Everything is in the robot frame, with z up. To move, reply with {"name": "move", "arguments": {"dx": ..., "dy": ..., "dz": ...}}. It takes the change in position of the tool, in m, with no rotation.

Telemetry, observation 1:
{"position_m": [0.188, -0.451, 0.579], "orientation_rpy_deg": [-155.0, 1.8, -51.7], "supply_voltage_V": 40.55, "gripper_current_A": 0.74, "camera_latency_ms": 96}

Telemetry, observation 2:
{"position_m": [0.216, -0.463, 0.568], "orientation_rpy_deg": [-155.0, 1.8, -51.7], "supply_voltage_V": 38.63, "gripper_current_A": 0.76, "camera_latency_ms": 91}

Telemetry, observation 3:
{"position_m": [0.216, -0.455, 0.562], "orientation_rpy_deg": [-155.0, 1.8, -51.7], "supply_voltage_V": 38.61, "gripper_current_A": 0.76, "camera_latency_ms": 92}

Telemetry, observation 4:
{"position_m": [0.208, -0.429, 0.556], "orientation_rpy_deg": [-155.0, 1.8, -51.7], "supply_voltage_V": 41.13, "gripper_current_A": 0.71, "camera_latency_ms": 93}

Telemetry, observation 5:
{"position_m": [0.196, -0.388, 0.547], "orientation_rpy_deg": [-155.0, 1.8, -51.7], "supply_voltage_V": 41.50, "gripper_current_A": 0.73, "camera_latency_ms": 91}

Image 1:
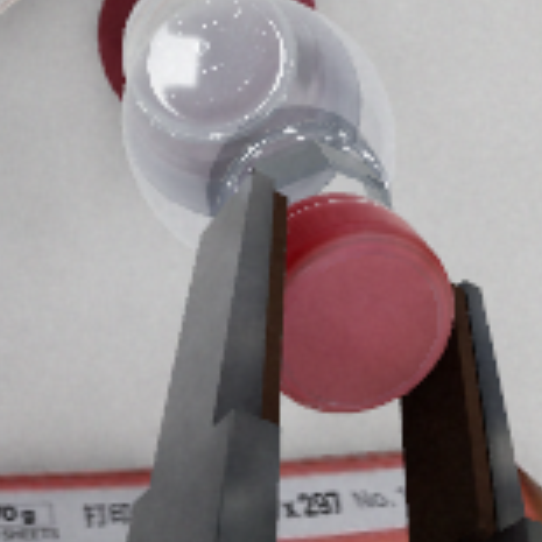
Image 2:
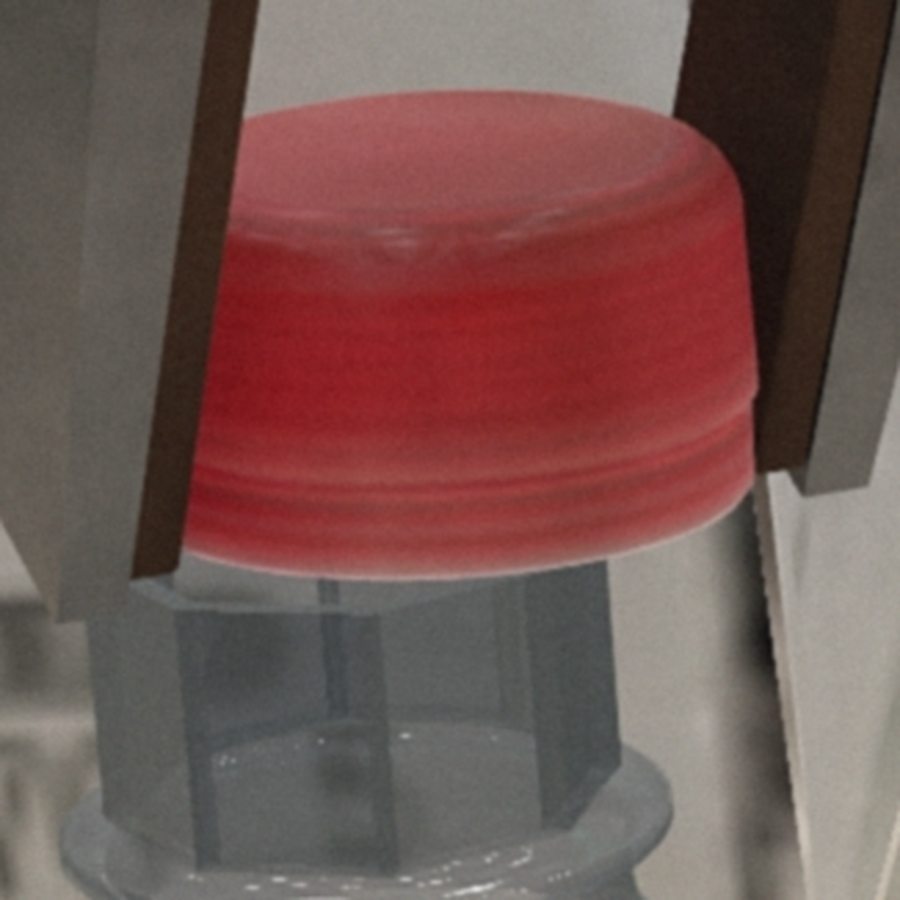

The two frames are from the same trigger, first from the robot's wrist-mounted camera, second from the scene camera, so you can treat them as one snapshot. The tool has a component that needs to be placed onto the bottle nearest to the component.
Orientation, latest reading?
[-155.0, 1.8, -51.7]

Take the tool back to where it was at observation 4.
{"name": "move", "arguments": {"dx": 0.012, "dy": -0.041, "dz": 0.009}}
